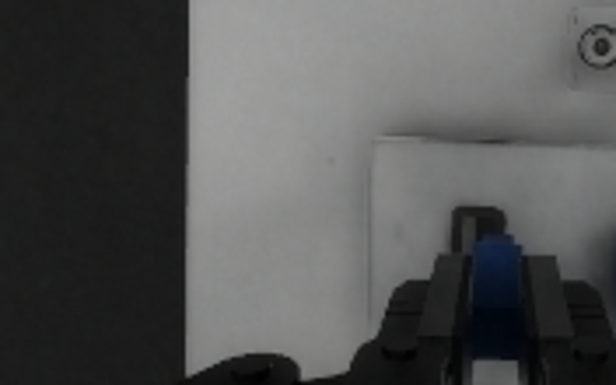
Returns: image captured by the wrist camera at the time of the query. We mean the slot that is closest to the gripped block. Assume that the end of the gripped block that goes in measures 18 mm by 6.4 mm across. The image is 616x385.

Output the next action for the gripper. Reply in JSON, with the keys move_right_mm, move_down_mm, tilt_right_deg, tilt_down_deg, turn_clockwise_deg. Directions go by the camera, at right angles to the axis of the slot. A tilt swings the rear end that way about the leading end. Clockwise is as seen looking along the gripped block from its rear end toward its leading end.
{"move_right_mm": -4.8, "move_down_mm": -1.8, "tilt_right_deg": -14, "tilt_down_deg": -8, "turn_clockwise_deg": -2}
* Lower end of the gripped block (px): (496, 276)
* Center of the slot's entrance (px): (477, 262)
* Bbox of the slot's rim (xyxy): [459, 215, 496, 310]
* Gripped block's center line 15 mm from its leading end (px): (495, 306)
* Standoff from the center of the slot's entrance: 3 mm
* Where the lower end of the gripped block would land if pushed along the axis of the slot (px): (500, 272)
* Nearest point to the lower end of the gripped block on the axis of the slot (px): (473, 266)
